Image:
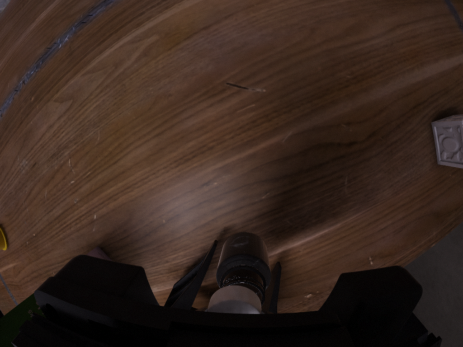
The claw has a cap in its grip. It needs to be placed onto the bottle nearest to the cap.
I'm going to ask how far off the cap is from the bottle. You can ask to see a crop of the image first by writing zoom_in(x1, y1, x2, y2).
zoom_in(180, 227, 300, 347)
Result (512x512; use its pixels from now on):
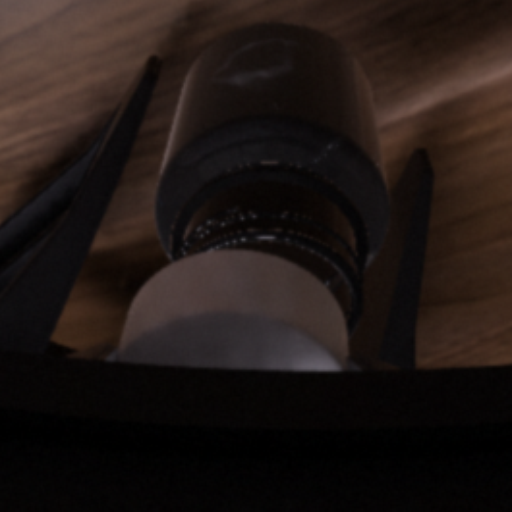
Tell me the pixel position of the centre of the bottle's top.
[266, 309]
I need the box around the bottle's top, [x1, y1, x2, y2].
[168, 234, 363, 375]
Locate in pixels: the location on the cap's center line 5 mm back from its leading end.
[234, 355]
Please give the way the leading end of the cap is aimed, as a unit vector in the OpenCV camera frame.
[0.07, -0.03, 1.00]
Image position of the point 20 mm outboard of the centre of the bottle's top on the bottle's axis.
[261, 387]
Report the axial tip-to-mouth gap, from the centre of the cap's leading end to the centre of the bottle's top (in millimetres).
4.0
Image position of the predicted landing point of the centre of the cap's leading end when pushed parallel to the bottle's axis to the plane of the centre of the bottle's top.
[237, 323]
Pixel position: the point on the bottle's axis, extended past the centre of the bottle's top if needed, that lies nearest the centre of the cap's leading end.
[265, 323]
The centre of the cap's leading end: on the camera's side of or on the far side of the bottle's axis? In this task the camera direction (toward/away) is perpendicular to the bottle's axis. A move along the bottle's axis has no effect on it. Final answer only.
Far side
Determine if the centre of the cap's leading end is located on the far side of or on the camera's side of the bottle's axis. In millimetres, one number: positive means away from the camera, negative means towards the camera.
+3.9
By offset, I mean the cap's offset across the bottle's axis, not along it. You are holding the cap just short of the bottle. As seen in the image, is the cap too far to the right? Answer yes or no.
No
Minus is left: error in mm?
-4.7 mm
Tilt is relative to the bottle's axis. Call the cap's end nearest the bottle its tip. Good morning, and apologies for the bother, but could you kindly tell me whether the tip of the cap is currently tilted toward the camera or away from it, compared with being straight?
Away
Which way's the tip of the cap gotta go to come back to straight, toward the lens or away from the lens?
Toward
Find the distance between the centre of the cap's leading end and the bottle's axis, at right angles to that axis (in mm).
6.1
